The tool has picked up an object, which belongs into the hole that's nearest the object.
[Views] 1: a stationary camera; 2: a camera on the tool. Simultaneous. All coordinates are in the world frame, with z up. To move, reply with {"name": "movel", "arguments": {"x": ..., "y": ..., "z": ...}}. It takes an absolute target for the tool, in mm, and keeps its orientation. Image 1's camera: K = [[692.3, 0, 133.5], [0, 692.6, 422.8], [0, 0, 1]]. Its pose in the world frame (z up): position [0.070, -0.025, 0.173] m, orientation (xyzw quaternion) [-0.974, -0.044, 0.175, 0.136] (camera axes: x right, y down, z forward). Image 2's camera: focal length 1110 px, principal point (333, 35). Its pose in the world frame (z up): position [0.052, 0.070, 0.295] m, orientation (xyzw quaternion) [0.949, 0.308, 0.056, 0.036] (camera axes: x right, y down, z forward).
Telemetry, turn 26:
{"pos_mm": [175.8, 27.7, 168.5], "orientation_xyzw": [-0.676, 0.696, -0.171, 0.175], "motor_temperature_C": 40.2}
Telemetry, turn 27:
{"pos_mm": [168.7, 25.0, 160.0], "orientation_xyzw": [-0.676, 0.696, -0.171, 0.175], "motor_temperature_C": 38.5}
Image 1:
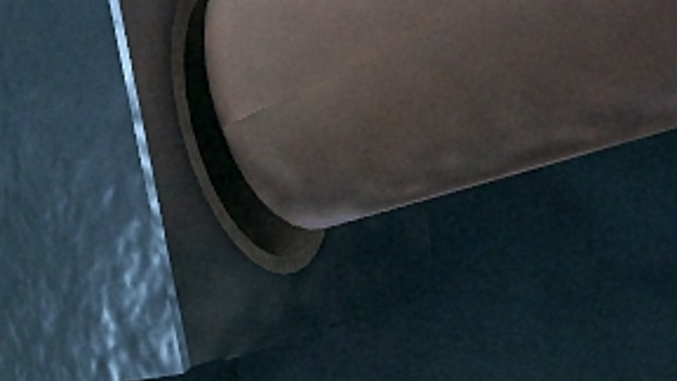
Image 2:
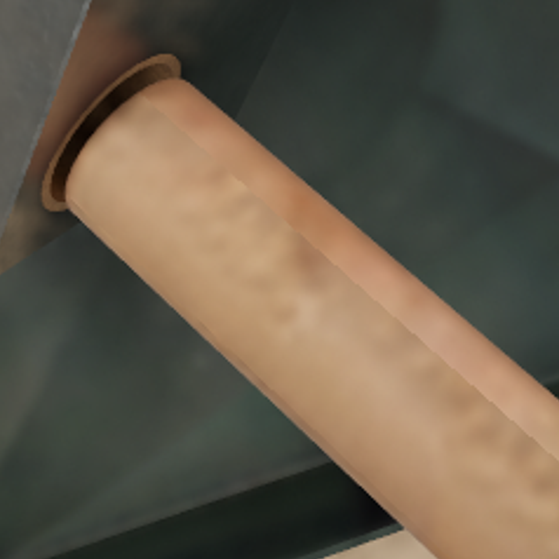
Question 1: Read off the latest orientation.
[-0.676, 0.696, -0.171, 0.175]

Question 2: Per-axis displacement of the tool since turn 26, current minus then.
[-7.1, -2.7, -8.5]

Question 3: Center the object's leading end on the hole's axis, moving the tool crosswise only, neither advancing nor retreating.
{"name": "movel", "arguments": {"x": 169.4, "y": 24.4, "z": 158.2}}
